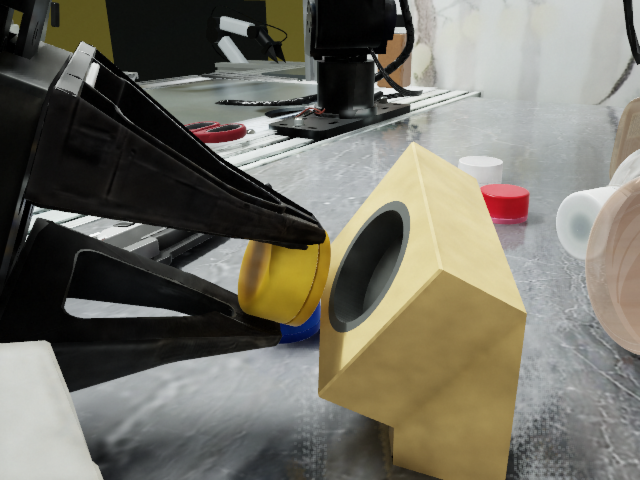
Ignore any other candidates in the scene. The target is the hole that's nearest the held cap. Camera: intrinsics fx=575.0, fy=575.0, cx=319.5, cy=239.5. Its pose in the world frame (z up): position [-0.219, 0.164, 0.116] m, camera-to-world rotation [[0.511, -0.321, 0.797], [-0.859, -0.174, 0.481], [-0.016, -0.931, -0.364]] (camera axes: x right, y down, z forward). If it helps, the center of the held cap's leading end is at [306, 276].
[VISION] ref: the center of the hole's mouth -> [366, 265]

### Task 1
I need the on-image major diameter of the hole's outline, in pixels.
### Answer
123
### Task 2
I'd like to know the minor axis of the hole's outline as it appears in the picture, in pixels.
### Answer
48
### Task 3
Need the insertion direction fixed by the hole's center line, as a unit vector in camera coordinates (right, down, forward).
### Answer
[0.85, 0.43, 0.30]
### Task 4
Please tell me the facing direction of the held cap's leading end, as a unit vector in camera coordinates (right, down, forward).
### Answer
[0.88, 0.27, 0.38]
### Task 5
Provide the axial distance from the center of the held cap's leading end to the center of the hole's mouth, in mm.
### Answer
8.0
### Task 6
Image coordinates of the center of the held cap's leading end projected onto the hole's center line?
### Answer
[341, 252]
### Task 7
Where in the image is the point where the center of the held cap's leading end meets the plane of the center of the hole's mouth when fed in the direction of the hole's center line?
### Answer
[329, 287]
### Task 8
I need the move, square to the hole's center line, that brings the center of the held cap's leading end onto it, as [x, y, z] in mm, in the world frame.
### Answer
[-6.4, -15.4, 13.0]
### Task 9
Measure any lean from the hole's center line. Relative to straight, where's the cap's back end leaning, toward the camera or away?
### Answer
It's leaning toward the camera.
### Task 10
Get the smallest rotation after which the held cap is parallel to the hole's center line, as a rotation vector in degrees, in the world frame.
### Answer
[3, 8, -7]
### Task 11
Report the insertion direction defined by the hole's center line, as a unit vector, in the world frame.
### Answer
[0.54, -0.66, -0.52]
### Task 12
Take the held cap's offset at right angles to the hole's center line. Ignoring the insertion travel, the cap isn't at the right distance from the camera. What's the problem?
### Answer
It's too far from the camera.
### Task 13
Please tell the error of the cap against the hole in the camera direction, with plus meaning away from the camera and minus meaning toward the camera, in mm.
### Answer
+18.5 mm
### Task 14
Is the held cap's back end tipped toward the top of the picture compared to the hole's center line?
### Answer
no
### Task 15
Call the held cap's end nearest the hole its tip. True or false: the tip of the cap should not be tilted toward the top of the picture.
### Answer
True
